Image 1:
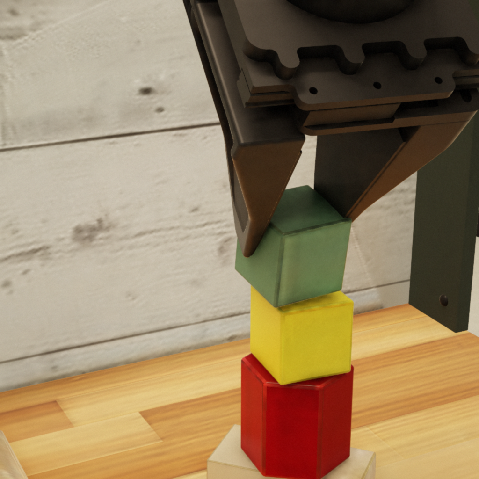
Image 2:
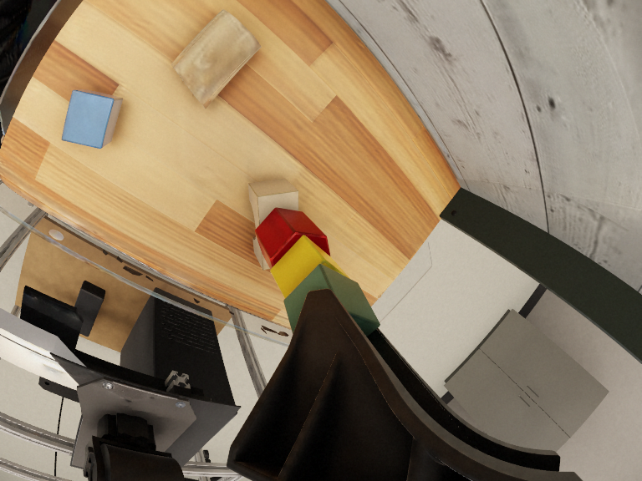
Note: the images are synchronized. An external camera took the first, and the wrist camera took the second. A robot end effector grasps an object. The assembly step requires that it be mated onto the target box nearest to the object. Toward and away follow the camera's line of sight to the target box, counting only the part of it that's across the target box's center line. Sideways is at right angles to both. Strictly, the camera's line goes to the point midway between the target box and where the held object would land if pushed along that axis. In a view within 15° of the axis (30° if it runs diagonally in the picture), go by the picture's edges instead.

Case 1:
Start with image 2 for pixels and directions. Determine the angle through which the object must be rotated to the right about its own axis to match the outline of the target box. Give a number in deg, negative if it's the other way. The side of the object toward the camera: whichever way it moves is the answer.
9
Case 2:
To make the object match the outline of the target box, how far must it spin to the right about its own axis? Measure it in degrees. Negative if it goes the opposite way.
9
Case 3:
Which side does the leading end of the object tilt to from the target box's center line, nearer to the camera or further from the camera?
nearer
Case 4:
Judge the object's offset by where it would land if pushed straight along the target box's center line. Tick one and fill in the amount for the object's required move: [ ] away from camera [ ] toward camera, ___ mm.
Away from camera, 5.4 mm
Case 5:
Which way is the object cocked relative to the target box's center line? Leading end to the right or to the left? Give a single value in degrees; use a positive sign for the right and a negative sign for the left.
10
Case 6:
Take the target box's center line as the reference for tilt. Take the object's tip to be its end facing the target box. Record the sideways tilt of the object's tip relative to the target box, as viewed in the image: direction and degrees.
Right, 10°
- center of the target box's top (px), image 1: (301, 291)
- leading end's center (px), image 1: (287, 280)
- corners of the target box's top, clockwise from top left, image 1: (250, 281), (320, 271), (355, 300), (281, 312)
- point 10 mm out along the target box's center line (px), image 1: (302, 265)
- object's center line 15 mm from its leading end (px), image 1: (291, 244)
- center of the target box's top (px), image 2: (321, 291)
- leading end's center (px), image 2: (321, 291)
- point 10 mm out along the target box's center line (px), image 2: (329, 303)
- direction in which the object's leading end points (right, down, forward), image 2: [-0.29, -0.58, 0.76]
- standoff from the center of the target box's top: 4.5 mm
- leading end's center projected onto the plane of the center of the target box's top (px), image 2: (317, 286)
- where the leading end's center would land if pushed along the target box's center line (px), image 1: (287, 291)
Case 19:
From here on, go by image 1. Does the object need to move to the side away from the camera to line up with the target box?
Yes
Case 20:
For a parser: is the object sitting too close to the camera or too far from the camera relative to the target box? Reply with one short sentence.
It is too close to the camera.
